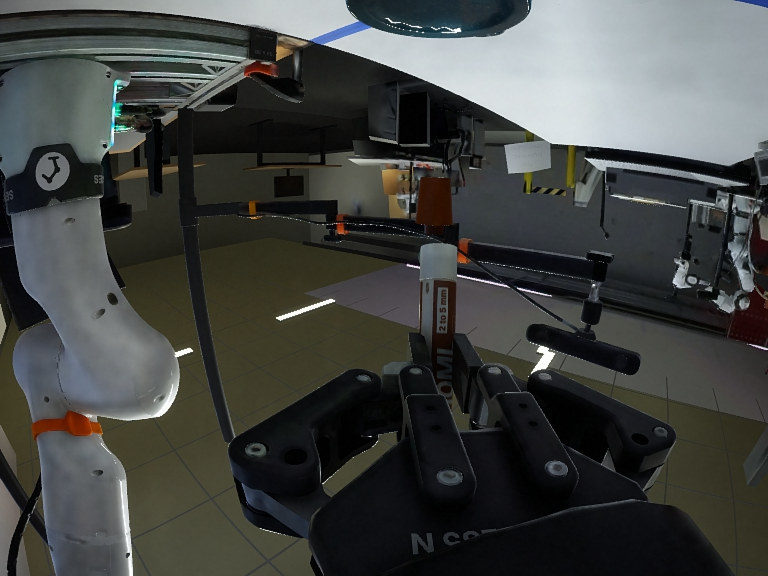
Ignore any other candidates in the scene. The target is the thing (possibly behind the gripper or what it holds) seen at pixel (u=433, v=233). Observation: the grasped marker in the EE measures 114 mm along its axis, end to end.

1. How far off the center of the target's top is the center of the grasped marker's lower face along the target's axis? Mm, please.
6 mm
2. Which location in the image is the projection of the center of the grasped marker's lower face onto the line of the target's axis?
(433, 245)
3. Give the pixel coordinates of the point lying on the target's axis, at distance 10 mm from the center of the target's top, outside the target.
(433, 253)
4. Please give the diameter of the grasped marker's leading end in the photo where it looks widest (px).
37
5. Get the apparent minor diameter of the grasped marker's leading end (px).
9
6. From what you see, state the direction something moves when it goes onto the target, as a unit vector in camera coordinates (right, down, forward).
[0.00, -0.95, -0.30]
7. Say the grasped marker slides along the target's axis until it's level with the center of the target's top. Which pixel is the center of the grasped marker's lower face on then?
(439, 235)
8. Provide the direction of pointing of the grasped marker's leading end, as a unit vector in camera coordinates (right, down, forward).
[0.04, -0.99, 0.13]
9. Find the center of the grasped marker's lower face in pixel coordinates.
(438, 247)
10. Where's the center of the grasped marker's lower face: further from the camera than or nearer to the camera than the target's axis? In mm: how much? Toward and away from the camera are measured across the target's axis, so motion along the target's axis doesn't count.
Hard to tell from this view: probably between 10 mm nearer and 5 mm further. A closer look or another angle would help.
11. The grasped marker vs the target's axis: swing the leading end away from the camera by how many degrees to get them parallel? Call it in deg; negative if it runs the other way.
-25
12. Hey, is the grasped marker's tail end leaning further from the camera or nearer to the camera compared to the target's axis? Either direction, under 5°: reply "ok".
nearer
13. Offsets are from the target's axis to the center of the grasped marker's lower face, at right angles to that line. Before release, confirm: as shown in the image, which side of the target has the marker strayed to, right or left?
Right
